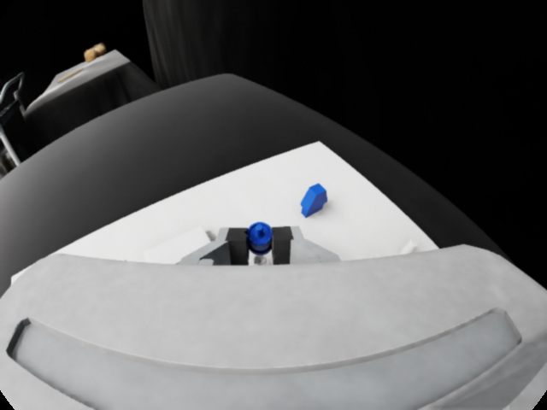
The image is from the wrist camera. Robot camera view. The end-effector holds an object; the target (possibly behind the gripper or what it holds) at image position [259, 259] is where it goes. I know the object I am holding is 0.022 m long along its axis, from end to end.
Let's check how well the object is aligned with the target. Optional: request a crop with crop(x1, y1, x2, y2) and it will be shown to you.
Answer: crop(220, 190, 320, 290)
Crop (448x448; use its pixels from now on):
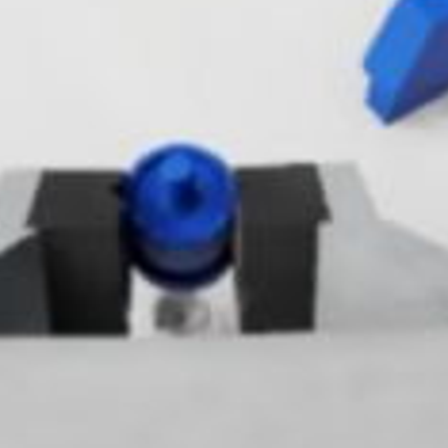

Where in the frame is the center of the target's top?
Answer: [178, 312]

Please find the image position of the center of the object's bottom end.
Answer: [182, 241]

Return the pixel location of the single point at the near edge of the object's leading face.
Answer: [183, 294]

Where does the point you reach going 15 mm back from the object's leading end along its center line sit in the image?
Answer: [180, 192]

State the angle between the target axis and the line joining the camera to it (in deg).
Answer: 27

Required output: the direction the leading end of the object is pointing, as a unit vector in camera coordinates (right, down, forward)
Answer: [-0.03, 0.53, 0.85]

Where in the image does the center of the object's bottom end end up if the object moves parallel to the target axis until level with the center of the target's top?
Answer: [182, 298]

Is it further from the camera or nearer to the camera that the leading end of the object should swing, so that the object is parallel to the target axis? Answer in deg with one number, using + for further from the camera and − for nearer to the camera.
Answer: -9

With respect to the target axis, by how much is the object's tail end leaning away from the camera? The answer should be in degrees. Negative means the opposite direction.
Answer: -9

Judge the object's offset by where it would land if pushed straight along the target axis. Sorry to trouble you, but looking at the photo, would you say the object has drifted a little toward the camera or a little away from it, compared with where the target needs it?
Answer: away

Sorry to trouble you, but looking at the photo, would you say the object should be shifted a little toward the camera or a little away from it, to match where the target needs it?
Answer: toward
